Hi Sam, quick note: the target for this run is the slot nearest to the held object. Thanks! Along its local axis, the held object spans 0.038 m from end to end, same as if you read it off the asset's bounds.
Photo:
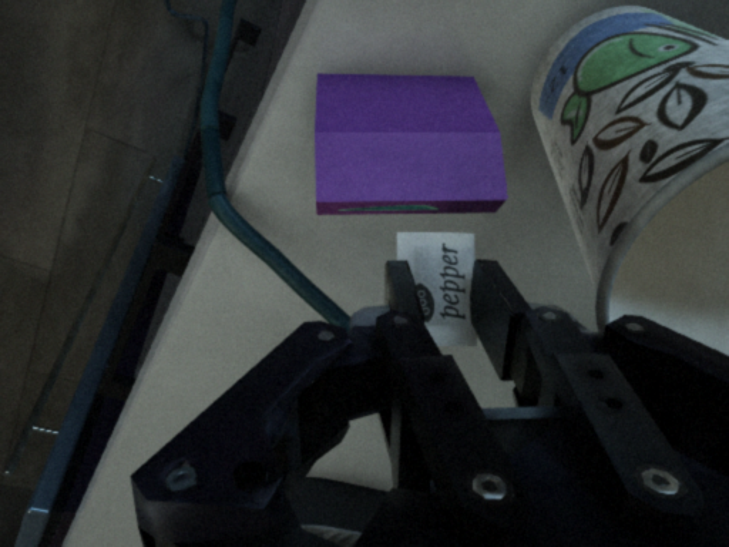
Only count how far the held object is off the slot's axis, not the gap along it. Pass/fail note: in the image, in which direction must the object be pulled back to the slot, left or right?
Left
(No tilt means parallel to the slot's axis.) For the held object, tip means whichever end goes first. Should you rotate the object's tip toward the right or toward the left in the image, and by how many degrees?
Toward the left, 3°
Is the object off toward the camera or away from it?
away
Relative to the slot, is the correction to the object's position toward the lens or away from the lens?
Toward the lens
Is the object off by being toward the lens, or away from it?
Away from the lens, 9.9 mm.
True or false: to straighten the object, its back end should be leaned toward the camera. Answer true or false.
true
